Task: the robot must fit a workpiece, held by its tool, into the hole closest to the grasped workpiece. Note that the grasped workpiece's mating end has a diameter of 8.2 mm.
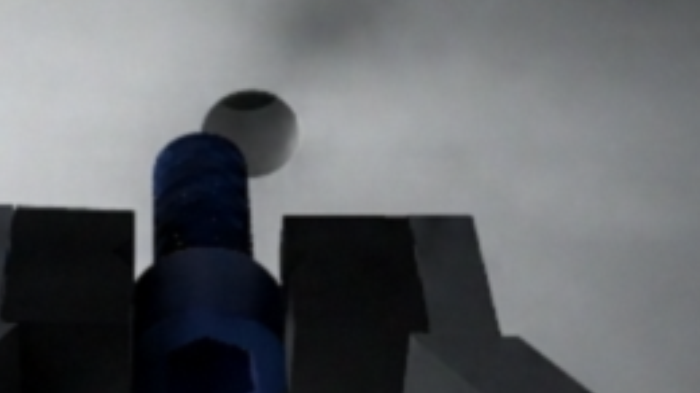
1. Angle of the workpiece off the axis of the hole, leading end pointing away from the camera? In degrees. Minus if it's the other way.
-5.9
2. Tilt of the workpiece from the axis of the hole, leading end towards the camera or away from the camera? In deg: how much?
5.9 degrees towards
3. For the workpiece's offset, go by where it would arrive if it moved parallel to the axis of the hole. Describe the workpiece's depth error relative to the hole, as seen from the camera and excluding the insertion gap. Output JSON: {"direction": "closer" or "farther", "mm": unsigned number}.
{"direction": "closer", "mm": 2.6}
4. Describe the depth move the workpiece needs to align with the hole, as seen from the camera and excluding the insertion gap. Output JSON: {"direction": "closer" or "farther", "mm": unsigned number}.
{"direction": "farther", "mm": 2.6}
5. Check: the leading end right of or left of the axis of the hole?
Left
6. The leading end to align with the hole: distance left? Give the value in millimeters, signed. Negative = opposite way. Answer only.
-4.8
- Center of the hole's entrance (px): [250, 134]
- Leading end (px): [199, 167]
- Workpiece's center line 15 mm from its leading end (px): [203, 269]
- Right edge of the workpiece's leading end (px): [246, 165]
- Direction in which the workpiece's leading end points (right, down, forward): [0.06, -0.58, 0.81]
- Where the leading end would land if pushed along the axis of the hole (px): [198, 112]
